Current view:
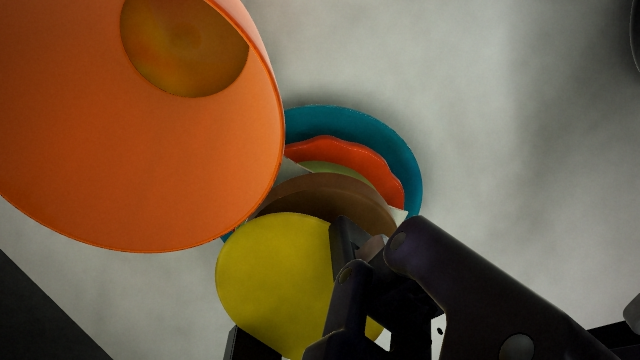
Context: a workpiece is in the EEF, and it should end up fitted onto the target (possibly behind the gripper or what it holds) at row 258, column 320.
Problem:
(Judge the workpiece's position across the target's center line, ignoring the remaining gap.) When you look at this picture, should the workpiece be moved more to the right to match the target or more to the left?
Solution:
right
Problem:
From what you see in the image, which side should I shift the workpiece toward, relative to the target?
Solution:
The right
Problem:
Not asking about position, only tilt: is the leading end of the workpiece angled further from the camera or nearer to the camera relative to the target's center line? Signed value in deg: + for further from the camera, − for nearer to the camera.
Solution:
+15.6
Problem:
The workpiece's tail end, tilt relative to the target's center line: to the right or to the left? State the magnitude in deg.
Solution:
0.7° right
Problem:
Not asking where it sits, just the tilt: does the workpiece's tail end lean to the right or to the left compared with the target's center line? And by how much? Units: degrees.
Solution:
0.7° right
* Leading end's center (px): (302, 289)
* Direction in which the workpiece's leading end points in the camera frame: [-0.05, -0.31, 0.95]
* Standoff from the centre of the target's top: 16 mm
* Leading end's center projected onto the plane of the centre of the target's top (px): (301, 259)
